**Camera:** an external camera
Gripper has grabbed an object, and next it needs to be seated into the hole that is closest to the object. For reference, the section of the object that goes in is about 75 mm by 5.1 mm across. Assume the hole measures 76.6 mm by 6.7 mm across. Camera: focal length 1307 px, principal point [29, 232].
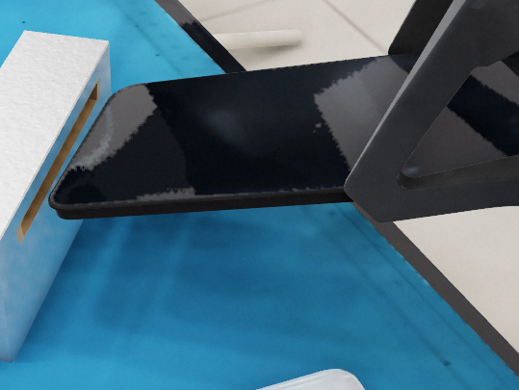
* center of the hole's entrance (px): [61, 156]
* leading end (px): [81, 149]
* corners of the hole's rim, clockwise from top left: [97, 82], [97, 98], [23, 237], [21, 221]
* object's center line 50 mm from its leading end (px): [230, 137]
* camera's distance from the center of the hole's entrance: 42.4 cm
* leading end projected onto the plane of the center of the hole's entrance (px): [61, 146]
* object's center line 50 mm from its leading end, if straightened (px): [235, 172]
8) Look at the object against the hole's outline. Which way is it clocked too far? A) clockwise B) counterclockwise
A
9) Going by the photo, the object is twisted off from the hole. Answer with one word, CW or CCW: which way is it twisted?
CW
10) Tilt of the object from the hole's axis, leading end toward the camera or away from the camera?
away
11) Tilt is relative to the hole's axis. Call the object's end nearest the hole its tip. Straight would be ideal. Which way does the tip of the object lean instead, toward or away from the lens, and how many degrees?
Away from the lens, 10°
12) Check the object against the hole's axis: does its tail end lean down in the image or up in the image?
up
